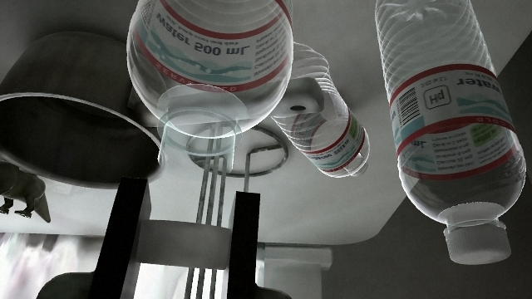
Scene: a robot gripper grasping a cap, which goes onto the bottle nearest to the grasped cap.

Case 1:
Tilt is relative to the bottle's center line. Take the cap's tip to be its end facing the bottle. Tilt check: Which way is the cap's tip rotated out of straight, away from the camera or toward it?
The tip is rotated 15.0° toward the camera.
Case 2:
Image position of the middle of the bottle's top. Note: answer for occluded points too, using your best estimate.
(199,135)
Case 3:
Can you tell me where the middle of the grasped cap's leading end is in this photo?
(187,226)
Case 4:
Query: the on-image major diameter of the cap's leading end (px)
96
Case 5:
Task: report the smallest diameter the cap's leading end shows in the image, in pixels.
8
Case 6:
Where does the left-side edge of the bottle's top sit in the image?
(156,129)
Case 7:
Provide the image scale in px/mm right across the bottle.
3.0
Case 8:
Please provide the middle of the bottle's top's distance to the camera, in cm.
13.5 cm
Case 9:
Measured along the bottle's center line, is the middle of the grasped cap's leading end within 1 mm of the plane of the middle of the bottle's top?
no
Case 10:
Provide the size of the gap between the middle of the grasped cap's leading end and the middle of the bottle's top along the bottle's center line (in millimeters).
32.1
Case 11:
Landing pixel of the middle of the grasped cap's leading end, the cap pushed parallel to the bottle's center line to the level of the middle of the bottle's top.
(200,135)
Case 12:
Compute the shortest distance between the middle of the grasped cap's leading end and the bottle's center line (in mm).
0.1
